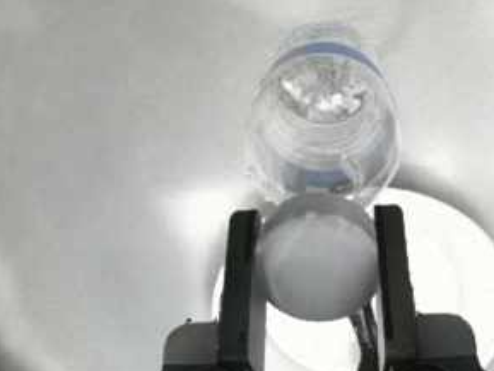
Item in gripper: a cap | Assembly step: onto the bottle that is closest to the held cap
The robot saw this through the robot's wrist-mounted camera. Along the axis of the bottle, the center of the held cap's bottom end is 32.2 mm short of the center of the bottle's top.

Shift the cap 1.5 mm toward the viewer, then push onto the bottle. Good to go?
No. That move goes the wrong way. Move the cap 1.5 mm away from the viewer. Then guide it straight on.
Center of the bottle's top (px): (321, 195)
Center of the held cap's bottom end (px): (319, 245)
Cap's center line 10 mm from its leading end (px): (317, 268)
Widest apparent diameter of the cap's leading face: 122 px
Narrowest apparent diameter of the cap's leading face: 105 px
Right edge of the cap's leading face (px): (380, 247)
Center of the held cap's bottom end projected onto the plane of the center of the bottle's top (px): (321, 190)
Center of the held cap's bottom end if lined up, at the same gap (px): (319, 250)
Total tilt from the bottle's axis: 1°
